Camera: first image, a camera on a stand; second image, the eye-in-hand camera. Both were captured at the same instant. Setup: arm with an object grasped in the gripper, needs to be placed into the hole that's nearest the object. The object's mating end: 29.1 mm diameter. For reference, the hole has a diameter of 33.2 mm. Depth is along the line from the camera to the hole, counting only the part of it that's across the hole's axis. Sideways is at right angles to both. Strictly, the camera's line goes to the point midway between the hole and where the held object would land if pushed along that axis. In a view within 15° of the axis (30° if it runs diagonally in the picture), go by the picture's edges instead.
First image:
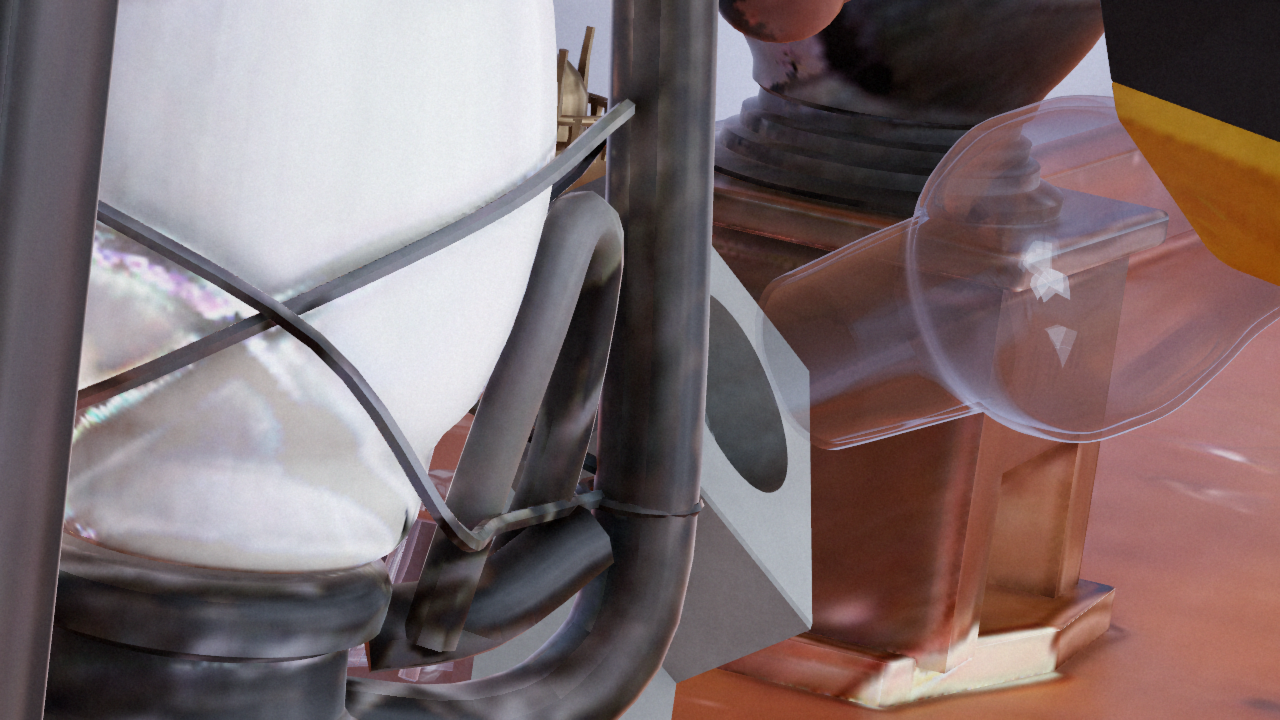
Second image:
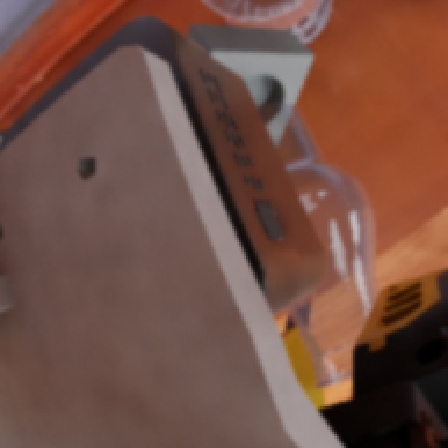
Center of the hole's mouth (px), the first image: [733, 390]
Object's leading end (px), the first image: [812, 361]
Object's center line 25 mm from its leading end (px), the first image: [944, 315]
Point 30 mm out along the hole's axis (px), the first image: [907, 317]
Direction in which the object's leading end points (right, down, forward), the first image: [-0.76, 0.28, 0.59]
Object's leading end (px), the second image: [269, 121]
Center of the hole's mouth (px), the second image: [251, 106]
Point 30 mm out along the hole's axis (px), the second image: [285, 150]
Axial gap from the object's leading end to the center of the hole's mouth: 13 mm
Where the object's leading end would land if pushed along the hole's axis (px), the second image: [255, 104]
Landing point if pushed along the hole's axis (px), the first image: [739, 392]
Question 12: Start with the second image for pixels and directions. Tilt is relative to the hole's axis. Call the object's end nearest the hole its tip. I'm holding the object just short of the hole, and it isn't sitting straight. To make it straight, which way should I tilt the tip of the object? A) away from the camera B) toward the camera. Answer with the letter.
A
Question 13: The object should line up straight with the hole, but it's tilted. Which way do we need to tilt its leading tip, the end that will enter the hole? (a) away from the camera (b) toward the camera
a
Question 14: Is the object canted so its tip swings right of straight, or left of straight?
Right
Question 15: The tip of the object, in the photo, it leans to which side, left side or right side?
right
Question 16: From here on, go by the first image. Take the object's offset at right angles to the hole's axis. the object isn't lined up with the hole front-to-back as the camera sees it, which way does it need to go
forward, toward the camera
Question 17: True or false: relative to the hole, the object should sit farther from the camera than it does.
False
